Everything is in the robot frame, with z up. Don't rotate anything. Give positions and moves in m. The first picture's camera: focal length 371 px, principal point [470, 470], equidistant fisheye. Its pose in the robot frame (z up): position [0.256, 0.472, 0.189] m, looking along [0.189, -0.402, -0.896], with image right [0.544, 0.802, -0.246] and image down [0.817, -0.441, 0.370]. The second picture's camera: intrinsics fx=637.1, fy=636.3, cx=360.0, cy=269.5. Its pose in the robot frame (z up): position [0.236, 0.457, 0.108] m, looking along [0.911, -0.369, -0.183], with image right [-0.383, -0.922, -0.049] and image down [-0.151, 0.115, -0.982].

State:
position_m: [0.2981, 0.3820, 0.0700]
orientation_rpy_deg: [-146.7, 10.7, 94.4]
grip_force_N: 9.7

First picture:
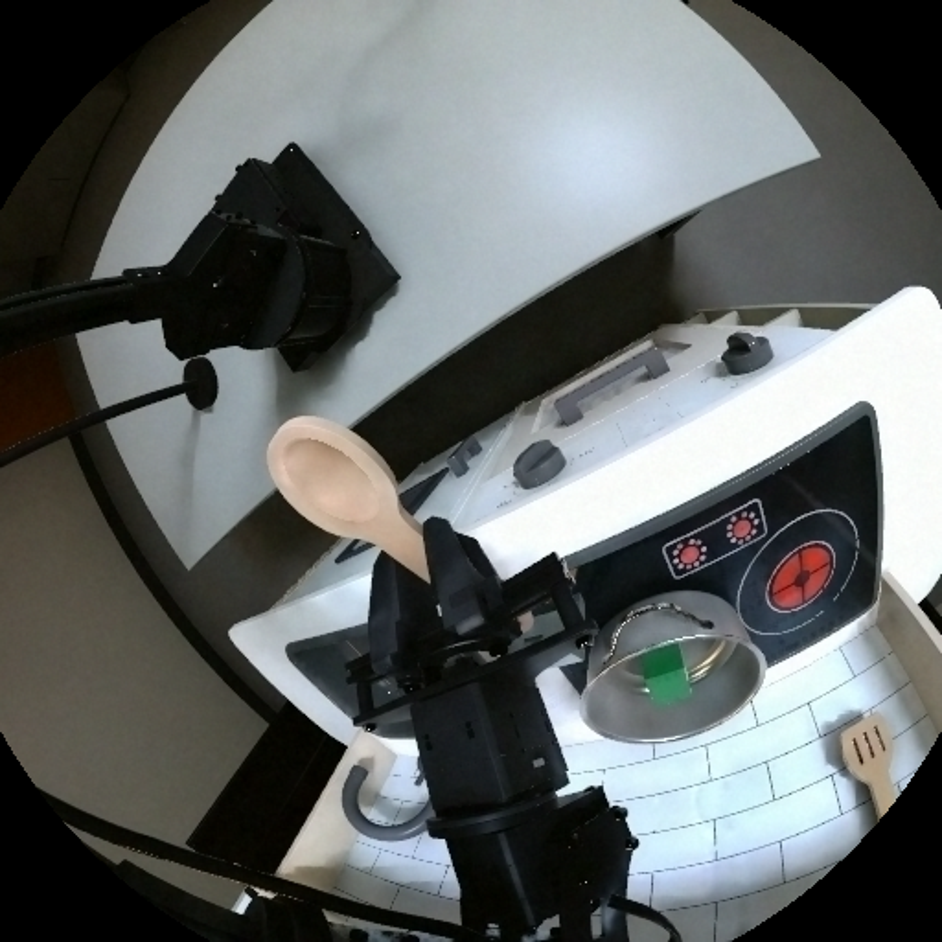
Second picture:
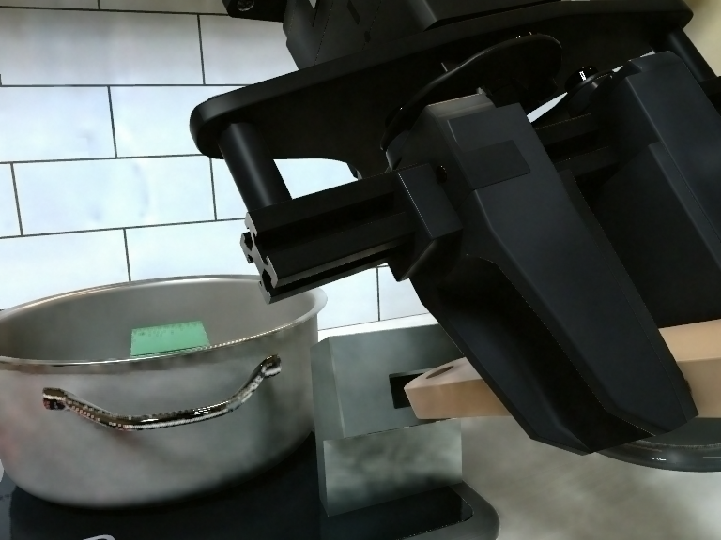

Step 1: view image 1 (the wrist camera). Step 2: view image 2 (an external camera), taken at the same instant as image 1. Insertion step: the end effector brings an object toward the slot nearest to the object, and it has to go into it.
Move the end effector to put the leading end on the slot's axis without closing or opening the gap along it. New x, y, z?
[0.2984, 0.3781, 0.0707]
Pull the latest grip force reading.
9.7 N
